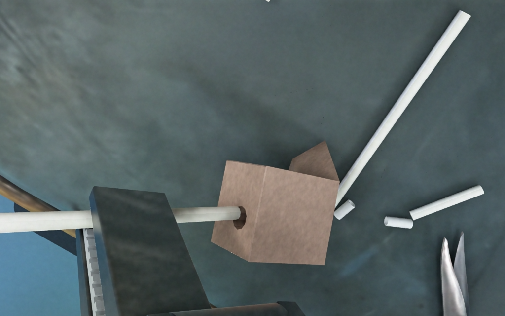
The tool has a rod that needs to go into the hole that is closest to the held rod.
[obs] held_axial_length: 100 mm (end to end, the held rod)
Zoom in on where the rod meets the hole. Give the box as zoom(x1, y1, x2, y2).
zoom(160, 150, 260, 250)
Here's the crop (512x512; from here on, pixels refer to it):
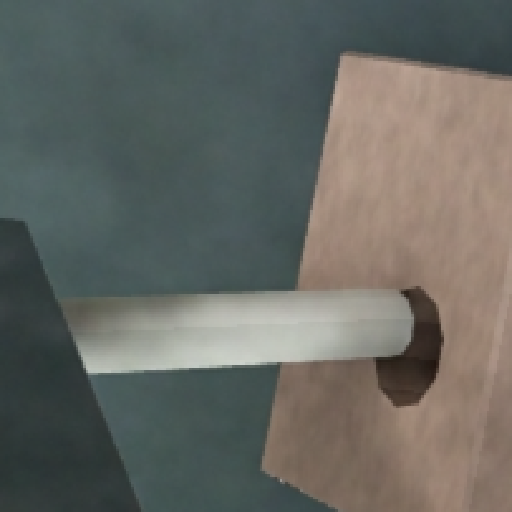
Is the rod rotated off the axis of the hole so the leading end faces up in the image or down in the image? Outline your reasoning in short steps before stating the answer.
Leading end at [391, 322]
20 mm back along its center line: [178, 331]
If it were straight, that would be at [164, 294]
The difference has a component of 35.0 px down in the image
At about 13.99 px/mm, that's 35.0 / 13.99 = 2.5 mm
Its tail end leans asin(2.5 / 20) = 7° that way, so its leading end points up in the image
=> up
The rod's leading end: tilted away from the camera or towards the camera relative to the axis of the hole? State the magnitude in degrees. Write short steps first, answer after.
If it were straight, the rod would be seen about 57° from end-on
It's seen about 50° from end-on
Its tail end leans 57 - 50 = 7° towards the camera, so its leading end points away from the camera
=> 7° away
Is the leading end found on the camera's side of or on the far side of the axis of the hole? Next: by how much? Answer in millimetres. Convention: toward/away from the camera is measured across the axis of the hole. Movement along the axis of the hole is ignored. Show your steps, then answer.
Leading end at [391, 322], hole at [407, 346]
Gap along the axis ≈ 0.7 mm
Pushed straight in, it lands at [398, 323]
Its miss has a component of 12.0 px away from the camera
Scale that way ≈ 7.04 px/mm
Offset = 12.0 / 7.04 = 1.7 mm
=> 1.7 mm to the far side
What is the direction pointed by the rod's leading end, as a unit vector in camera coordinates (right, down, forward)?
[0.74, 0.06, 0.67]
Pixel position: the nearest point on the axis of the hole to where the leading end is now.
[400, 346]
